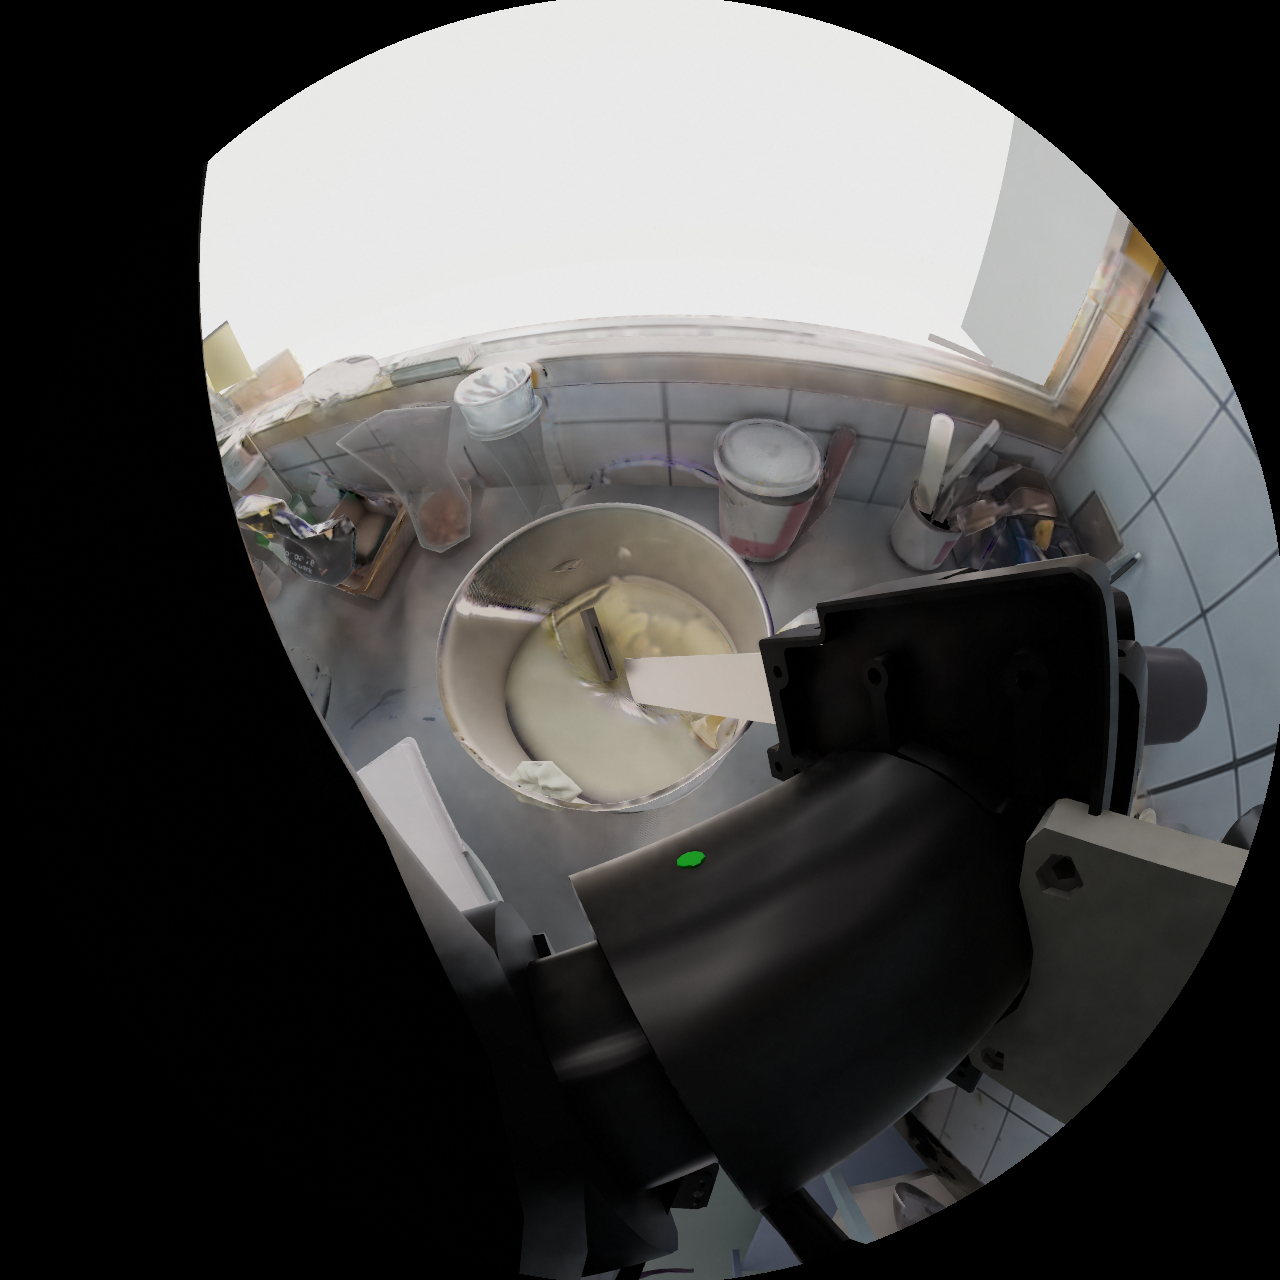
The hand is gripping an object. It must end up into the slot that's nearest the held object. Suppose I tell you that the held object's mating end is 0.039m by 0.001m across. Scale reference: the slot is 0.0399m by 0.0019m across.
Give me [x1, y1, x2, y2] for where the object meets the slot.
[570, 600, 740, 770]
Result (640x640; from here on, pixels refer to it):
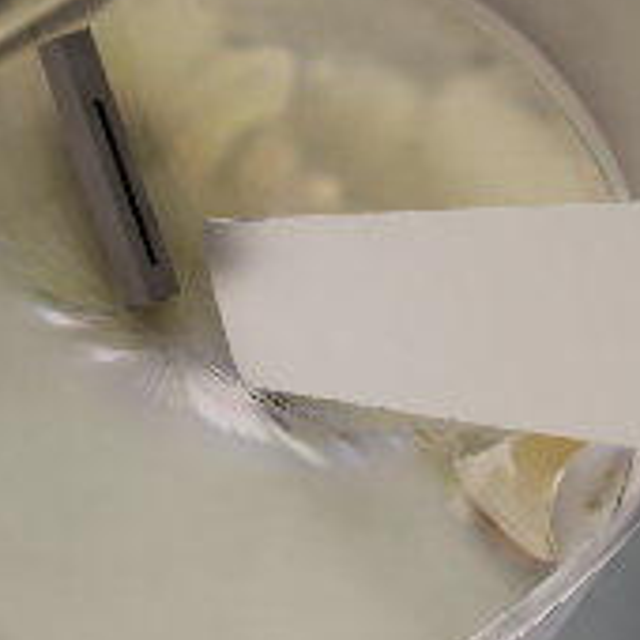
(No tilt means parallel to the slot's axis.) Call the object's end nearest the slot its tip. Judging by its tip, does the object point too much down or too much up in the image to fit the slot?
up
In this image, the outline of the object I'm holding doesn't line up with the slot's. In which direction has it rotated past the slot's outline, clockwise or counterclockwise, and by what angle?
Clockwise, 3.2°.
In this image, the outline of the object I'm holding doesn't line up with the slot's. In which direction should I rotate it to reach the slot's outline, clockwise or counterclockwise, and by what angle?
Counterclockwise, 3.2°.
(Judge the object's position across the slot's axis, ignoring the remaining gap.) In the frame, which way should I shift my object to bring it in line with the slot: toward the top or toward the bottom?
top
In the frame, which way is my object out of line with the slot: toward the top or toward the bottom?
bottom
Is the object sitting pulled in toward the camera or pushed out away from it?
Pushed out away from the camera, 16 mm.
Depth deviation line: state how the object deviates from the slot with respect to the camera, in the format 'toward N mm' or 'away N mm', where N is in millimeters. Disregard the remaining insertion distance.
away 16 mm
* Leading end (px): (219, 302)
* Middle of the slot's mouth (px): (126, 182)
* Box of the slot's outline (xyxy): [93, 98, 158, 266]
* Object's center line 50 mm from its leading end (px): (322, 310)
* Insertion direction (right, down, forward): [-0.44, 0.09, 0.89]
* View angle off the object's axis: 24.5°
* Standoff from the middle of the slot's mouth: 8 mm
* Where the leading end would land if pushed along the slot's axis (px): (204, 303)
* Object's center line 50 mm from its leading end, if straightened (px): (323, 299)
